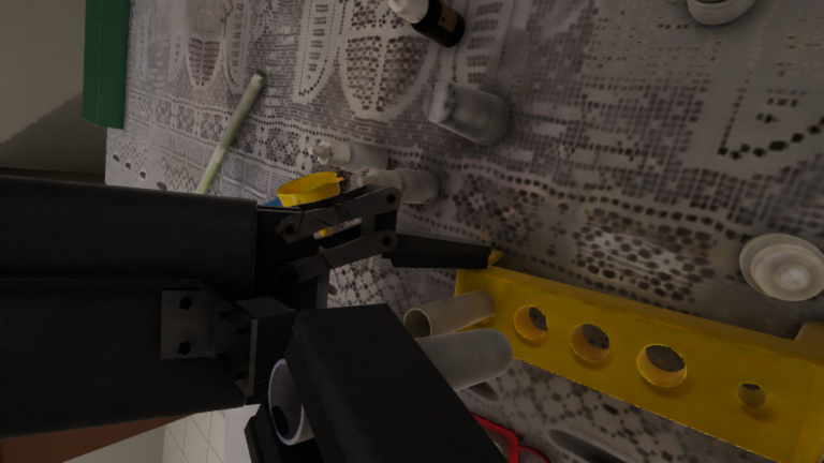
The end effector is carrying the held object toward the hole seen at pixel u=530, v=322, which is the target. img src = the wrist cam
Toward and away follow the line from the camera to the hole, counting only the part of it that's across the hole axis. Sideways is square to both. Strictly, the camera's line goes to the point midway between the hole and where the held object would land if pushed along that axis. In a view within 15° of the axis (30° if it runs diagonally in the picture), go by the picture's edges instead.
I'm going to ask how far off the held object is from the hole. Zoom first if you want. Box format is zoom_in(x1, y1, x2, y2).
zoom_in(350, 173, 640, 463)
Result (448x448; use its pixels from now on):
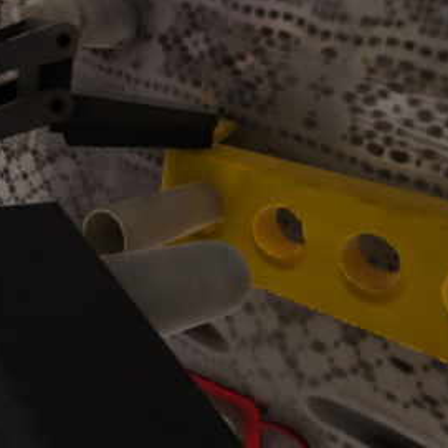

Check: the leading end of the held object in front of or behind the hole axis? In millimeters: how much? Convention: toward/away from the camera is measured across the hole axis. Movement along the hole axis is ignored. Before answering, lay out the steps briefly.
Leading end at [229, 274], hole at [278, 231]
Gap along the axis ≈ 60.6 mm
Pushed straight in, it lands at [323, 220]
Its miss has a component of 44.2 px toward the viewer
Scale that way ≈ 3.01 px/mm
Offset = 44.2 / 3.01 = 14.7 mm
=> 14.7 mm in front

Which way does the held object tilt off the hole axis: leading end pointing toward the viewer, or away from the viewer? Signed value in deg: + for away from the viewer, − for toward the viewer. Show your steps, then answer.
Leading end at [229, 274]
20 mm back along its center line: [170, 288]
If it were straight, that would be at [182, 301]
The difference has a component of 5.1 px away from the viewer
At about 4.05 px/mm, that's 5.1 / 4.05 = 1.3 mm
Its back end leans asin(1.3 / 20) = 4° that way, so its leading end points toward the viewer
=> -4

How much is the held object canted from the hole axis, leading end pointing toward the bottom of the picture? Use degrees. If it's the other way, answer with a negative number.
9
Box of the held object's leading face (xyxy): [205, 243, 255, 305]
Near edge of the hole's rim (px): [298, 219]
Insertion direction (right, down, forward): [0.64, -0.03, 0.77]
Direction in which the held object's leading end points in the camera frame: [0.74, 0.07, 0.67]
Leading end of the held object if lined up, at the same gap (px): [175, 285]
